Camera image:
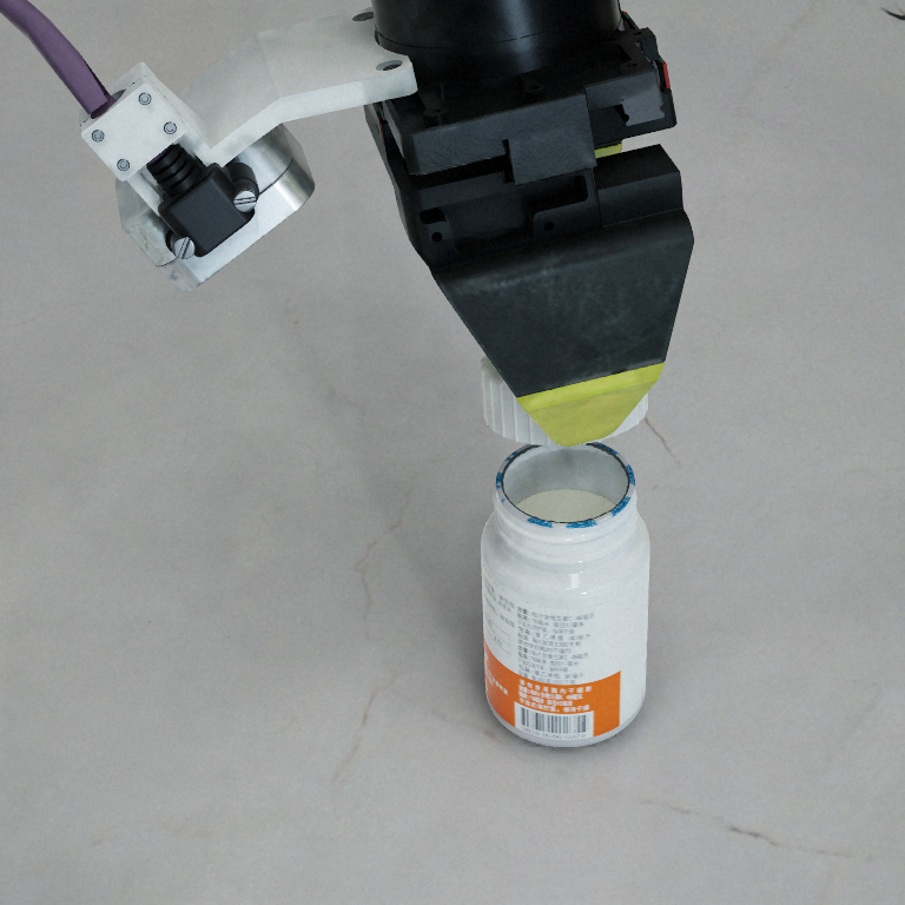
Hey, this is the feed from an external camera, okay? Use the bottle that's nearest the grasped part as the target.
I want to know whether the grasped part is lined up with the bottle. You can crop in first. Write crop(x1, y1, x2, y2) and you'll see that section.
crop(400, 240, 730, 570)
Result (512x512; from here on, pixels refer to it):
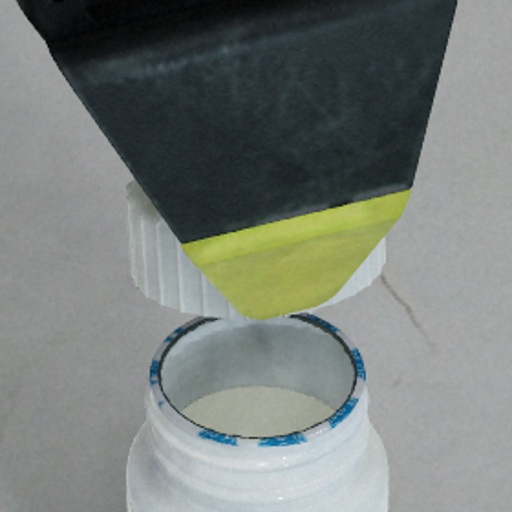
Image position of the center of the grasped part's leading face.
(258, 264)
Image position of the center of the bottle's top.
(257, 372)
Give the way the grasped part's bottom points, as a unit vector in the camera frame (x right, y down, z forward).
[0.08, 0.90, 0.43]
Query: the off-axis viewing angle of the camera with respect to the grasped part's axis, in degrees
65°
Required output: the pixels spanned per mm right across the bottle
6.1
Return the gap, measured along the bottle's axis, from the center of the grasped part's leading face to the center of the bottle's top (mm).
12 mm
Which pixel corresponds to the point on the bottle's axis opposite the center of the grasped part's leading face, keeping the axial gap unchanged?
(256, 315)
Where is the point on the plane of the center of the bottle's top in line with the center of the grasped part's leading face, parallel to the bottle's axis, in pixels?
(258, 321)
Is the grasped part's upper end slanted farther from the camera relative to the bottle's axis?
Yes
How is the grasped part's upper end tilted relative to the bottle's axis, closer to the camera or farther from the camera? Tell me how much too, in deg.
Farther, 14°
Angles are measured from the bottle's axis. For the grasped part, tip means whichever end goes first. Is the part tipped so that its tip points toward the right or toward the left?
Its tip points toward the right.
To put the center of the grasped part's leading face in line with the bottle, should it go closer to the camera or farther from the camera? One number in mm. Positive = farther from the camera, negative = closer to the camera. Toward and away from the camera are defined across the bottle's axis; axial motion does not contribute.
-13
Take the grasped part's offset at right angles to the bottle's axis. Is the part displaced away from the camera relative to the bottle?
Yes
